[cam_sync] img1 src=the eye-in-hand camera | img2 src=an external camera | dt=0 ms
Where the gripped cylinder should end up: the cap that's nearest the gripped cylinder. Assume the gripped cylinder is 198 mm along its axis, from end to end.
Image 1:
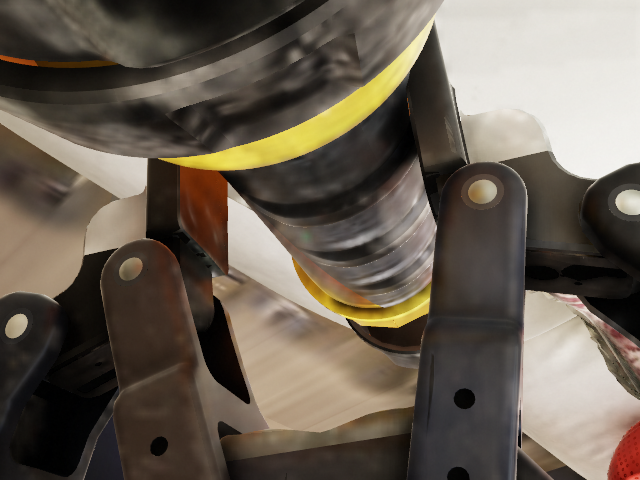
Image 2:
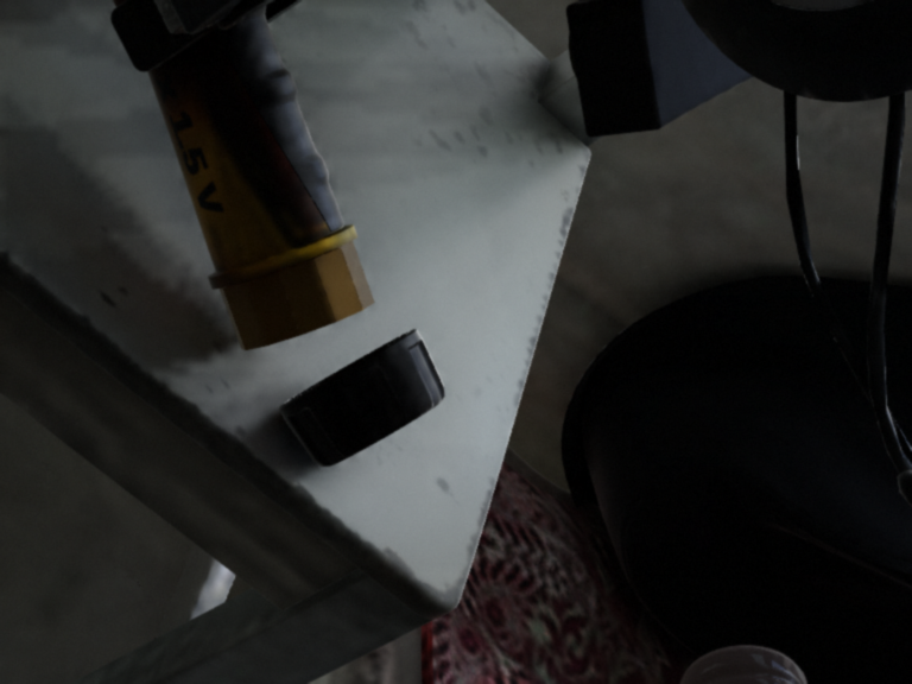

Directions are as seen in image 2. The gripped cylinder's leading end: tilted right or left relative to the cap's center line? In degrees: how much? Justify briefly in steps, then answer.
Leading end at [307, 325]
50 mm back along its center line: [254, 180]
If it were straight, that would be at [230, 192]
The difference has a component of 26.8 px right
At about 3.1 px/mm, that's 26.8 / 3.1 = 8.6 mm
Its back end leans asin(8.6 / 50) = 10° that way, so its leading end points left
Answer: Left, 10 deg
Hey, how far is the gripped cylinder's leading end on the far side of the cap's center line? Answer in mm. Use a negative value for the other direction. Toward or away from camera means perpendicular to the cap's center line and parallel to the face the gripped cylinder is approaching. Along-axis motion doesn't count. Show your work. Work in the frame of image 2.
Image 2: leading end at [307, 325], cap at [347, 367]
Image 1: leading end at [384, 259], cap at [410, 282]
Let g be the gap along the axis, d the offset away from image 2's camera, and s the offset to the right in image 2
s ≈ -4.3 mm
In image 2 it looks 18.1 mm out along the axis: 1.0 g + 0.02 d = 18.1
In image 1 it looks -5.1 mm across the axis (right is positive): 0.88 d + 0.47 s = -5.1
Solving: g = 18.2 mm, d = -3.5 mm
Answer: -3.5
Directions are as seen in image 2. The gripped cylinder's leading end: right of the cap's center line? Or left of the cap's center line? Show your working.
Leading end at [307, 325], cap at [347, 367]
Gap along the axis ≈ 18.2 mm
Pushed straight in, it lands at [335, 374]
Its miss has a component of 13.1 px left
Scale that way ≈ 3.07 px/mm
Offset = 13.1 / 3.07 = 4.3 mm
Answer: Left
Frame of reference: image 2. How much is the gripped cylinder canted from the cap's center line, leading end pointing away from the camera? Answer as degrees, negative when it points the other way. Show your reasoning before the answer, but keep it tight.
If it were straight, the gripped cylinder would be seen about 90° from end-on
It's seen about 85° from end-on
Its back end leans 90 - 85 = 5° closer to the camera, so its leading end points farther from the camera
Answer: 5
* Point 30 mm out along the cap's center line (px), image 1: [394, 241]
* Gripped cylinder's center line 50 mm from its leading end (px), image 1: [357, 207]
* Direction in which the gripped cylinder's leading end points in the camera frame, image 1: [0.23, 0.30, 0.93]
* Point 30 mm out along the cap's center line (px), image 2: [301, 287]
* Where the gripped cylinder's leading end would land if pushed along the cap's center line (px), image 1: [395, 282]
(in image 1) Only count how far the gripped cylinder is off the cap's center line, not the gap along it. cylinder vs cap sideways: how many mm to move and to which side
5.1 mm, right
